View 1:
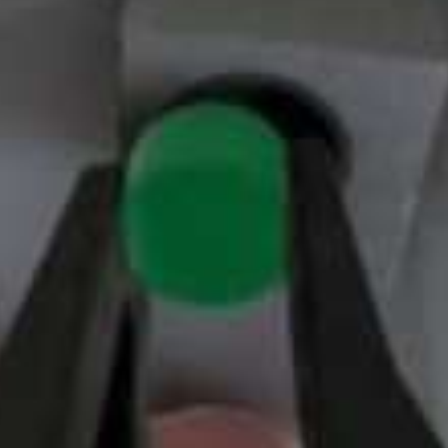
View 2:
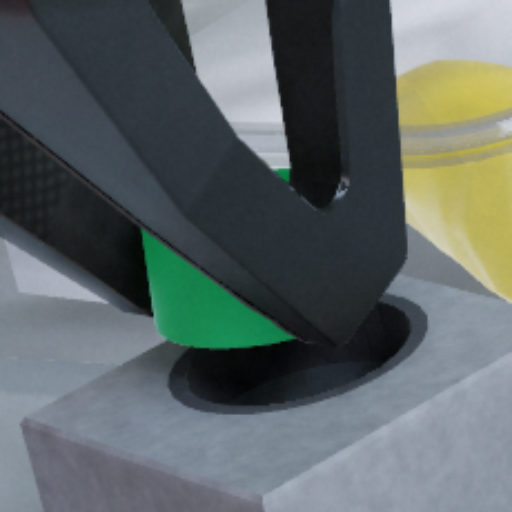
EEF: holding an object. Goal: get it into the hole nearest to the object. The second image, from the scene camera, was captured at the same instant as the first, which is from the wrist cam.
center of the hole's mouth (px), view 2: [297, 351]
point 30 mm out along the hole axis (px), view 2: [231, 79]
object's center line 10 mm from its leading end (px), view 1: [207, 227]
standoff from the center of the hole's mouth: 3.7 mm
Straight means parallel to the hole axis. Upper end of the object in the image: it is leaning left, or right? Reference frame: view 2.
right
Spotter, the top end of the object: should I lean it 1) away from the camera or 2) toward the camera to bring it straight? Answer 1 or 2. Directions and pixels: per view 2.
2
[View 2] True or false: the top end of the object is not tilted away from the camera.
False
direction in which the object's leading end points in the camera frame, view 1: [0.09, -0.59, 0.81]
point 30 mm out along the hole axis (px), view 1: [240, 347]
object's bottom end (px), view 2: [259, 312]
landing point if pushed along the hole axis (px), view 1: [213, 159]
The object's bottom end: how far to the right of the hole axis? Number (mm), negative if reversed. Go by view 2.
-2.8
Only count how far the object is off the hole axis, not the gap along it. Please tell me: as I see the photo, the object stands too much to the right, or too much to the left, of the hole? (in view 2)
Too much to the left
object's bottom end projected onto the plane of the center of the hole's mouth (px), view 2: [267, 344]
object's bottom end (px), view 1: [211, 178]
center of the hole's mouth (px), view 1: [249, 161]
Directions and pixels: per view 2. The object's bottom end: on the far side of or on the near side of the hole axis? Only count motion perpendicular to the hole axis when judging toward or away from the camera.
far side
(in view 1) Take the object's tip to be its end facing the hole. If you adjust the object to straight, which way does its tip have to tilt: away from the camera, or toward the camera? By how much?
Toward the camera, 7 degrees
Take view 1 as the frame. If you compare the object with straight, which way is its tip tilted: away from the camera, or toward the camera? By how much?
Away from the camera, 7 degrees
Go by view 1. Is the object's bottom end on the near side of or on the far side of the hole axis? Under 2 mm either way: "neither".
neither
